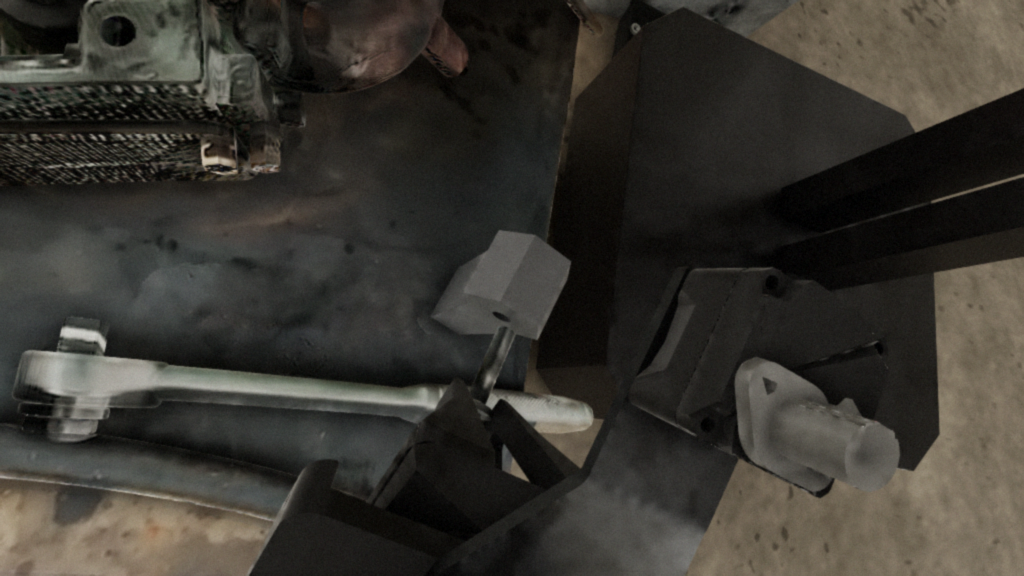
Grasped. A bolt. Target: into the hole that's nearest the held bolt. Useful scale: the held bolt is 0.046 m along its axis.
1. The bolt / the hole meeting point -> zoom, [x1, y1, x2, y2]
[440, 290, 550, 400]
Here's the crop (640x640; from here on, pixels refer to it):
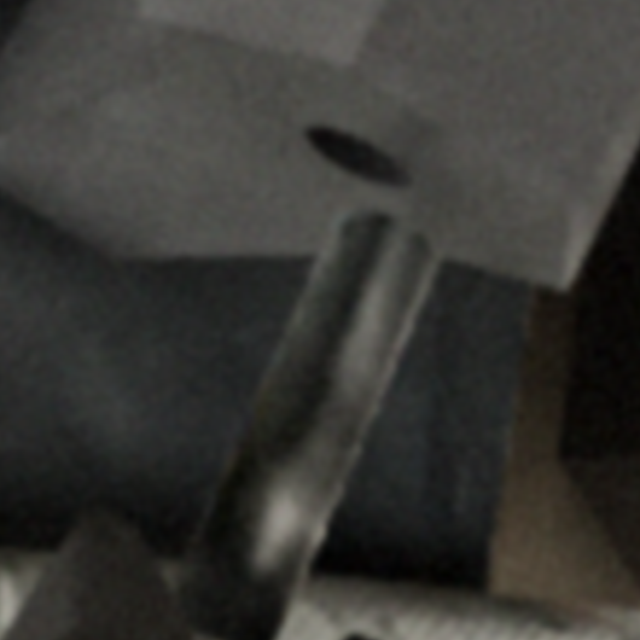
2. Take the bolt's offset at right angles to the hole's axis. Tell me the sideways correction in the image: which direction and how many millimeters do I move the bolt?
Left, 5 mm
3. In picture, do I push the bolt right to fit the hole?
No
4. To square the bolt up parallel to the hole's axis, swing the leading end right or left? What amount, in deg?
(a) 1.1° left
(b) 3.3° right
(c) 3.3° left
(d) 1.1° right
b
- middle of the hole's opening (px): [358, 157]
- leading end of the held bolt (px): [391, 234]
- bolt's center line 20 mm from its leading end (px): [281, 484]
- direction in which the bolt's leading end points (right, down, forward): [0.37, -0.82, 0.44]
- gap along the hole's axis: 4 mm
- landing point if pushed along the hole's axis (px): [416, 185]
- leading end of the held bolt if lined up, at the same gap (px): [333, 206]
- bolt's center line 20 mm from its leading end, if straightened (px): [261, 484]
